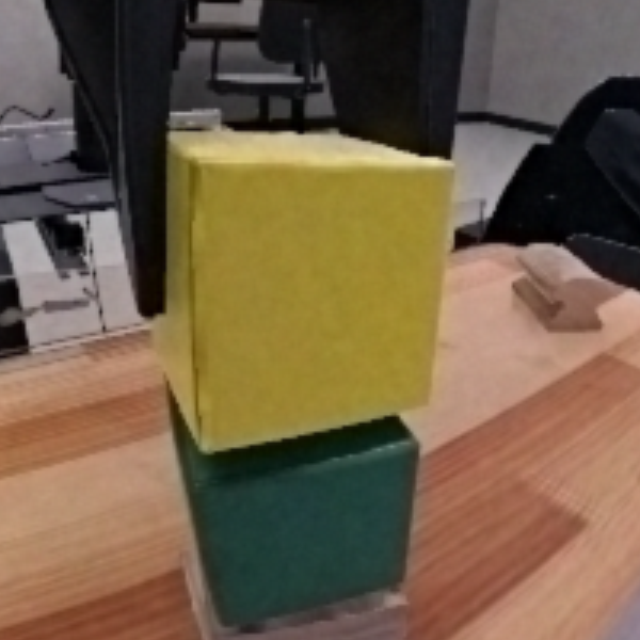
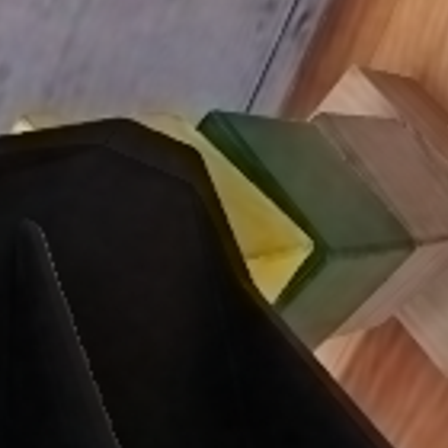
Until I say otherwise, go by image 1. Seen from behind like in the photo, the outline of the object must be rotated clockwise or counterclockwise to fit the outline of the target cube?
clockwise

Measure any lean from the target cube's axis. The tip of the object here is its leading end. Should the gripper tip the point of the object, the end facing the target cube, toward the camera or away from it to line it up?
Away from it

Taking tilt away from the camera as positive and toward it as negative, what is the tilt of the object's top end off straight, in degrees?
+5°

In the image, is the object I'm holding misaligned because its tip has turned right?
No
